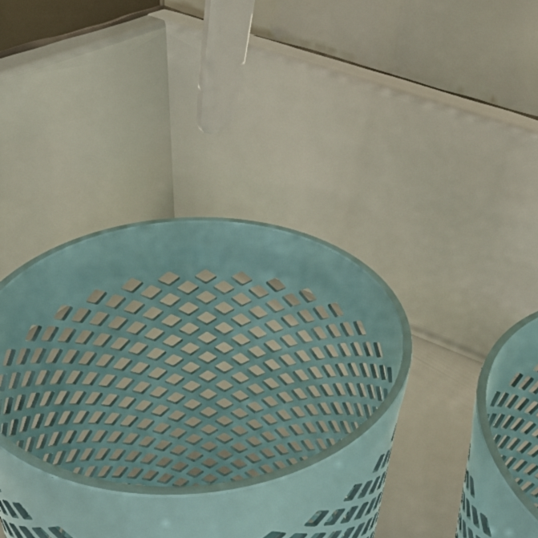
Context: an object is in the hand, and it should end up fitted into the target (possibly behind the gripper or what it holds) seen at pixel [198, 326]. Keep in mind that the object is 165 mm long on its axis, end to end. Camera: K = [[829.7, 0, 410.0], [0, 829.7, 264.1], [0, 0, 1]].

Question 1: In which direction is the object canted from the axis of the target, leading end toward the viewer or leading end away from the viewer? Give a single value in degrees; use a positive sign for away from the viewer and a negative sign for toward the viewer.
3.9
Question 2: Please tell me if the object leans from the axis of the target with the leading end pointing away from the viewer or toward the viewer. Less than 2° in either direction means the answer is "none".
Away
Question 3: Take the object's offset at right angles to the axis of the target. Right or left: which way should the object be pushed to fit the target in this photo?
It should be pushed to the left.
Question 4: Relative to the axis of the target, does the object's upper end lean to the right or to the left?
Right
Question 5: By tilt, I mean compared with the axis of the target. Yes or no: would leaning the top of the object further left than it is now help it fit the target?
yes
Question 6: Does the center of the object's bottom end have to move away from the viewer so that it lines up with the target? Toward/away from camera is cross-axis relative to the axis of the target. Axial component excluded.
No
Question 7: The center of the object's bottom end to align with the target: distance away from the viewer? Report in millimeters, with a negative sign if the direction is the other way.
-37.1
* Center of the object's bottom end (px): (213, 131)
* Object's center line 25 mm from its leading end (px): (227, 29)
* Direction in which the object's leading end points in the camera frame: [-0.25, 0.79, 0.56]
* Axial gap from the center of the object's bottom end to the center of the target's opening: 27.8 mm
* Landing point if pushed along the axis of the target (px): (215, 234)
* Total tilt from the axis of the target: 8.4°
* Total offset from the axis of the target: 37.3 mm
